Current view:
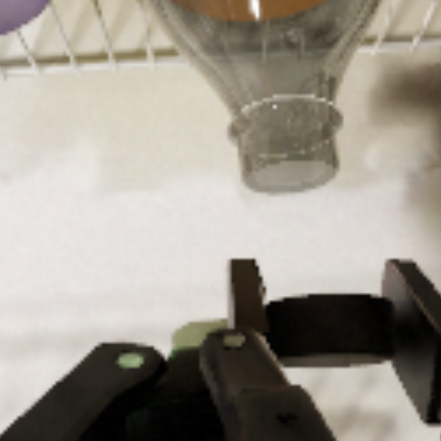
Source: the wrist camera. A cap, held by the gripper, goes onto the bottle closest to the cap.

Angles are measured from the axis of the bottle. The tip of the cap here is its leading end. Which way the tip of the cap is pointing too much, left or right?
It points too much to the right.

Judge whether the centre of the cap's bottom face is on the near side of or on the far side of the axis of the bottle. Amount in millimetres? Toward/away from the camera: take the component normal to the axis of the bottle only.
Can't tell exactly from this view: probably between 8 mm to the near side and 3 mm to the far side. I'd look again from closer, or from another side.

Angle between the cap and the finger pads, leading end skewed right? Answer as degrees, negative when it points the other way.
0

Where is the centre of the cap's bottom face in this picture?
(326, 306)

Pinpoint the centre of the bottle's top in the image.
(289, 179)

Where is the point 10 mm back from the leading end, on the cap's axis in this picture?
(328, 349)

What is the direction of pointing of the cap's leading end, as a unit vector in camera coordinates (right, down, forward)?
[-0.01, -0.97, 0.25]

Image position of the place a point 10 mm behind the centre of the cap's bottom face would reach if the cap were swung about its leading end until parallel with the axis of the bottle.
(331, 349)

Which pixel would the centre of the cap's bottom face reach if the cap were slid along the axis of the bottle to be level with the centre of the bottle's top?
(311, 170)
